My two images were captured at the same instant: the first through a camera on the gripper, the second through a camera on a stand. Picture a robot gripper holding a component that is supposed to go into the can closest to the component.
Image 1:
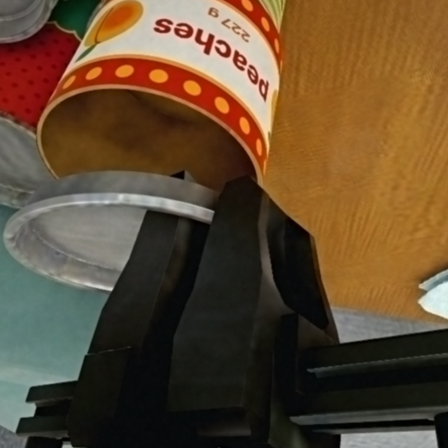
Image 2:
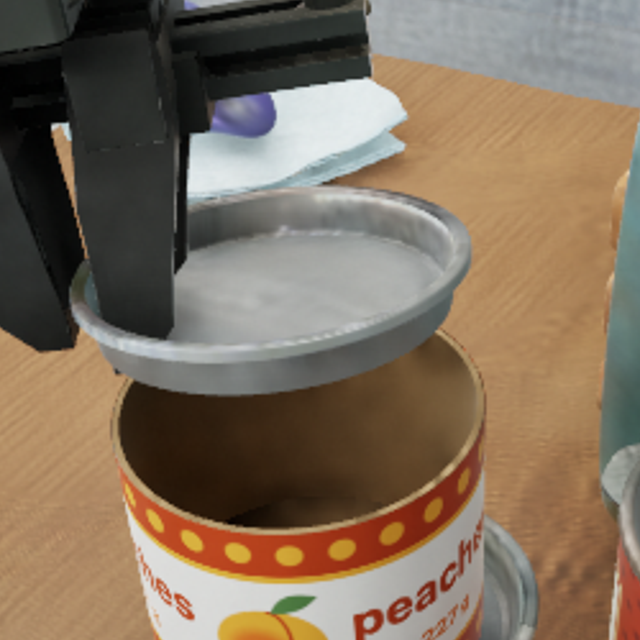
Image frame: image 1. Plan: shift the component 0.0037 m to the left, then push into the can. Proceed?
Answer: No. Swing the component's rear end 9.5° to the left and 4.7° nearer to the camera, pivoting on its leading end. Then make that move, and slide it straight in.
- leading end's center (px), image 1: (144, 228)
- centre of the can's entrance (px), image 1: (149, 170)
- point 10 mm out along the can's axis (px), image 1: (139, 198)
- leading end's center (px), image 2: (272, 310)
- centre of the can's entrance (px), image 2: (294, 405)
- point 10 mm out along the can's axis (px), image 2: (289, 360)
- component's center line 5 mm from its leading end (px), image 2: (268, 282)
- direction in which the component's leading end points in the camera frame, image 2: [0.15, 0.83, 0.53]
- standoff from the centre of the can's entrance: 0.0185 m
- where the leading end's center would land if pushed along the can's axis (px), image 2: (281, 396)
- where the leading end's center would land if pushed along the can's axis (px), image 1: (161, 174)
